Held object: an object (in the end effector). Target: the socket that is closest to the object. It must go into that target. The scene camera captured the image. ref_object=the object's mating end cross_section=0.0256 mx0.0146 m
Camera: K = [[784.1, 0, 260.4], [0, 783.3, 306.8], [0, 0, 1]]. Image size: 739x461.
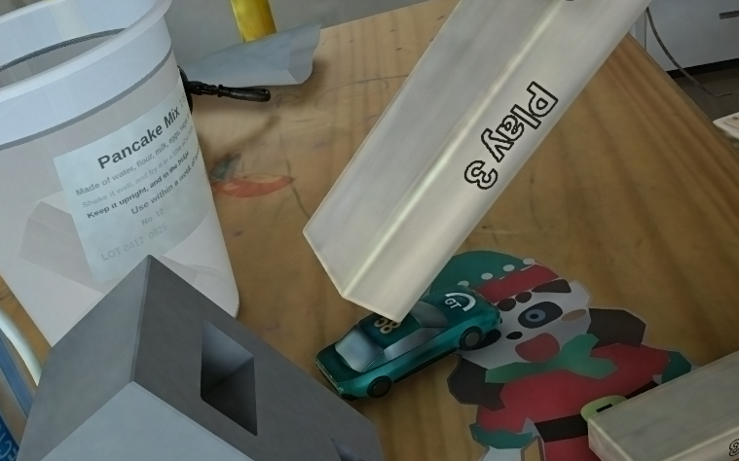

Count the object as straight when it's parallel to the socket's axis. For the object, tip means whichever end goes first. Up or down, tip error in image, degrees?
Down 14°
